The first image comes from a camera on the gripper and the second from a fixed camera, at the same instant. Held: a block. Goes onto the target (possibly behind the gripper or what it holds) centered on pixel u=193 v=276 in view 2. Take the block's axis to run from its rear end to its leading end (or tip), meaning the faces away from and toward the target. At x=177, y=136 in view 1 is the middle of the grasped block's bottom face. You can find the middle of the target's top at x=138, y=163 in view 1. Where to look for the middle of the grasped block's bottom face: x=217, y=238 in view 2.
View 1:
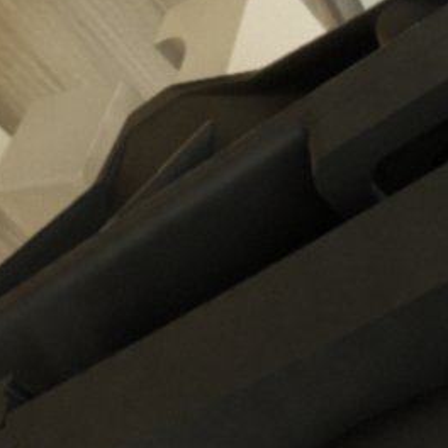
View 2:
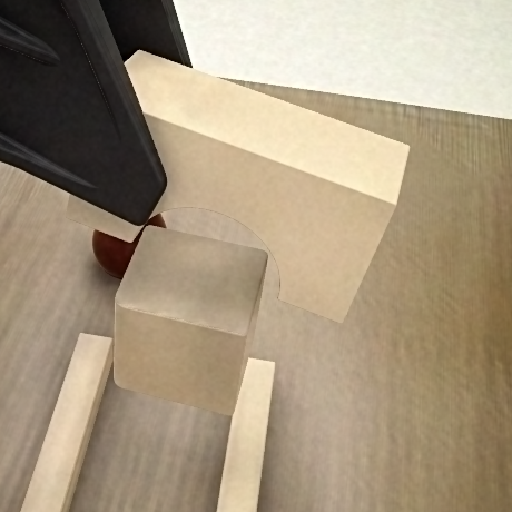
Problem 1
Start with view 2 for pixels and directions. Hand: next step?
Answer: Tilt the block's rear end 10° to the left and 11° toward the viewer, pivoting on its leading end. Twist it 3° anticlockwise, as seen from its rear end. Shift the block 5 mm to the left and 1 mm toward the viewer. Then push it straight on.
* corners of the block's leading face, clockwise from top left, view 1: x=166, y=11, x=241, y=92, x=192, y=284, x=91, y=196
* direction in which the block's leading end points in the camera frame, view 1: [-0.77, 0.35, 0.54]
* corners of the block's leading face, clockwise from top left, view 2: x=111, y=164, x=360, y=258, x=341, y=325, x=64, y=218
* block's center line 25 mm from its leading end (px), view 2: x=251, y=137
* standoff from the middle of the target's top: 11 mm
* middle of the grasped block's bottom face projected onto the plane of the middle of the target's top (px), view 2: x=213, y=273
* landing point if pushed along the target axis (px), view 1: x=138, y=143
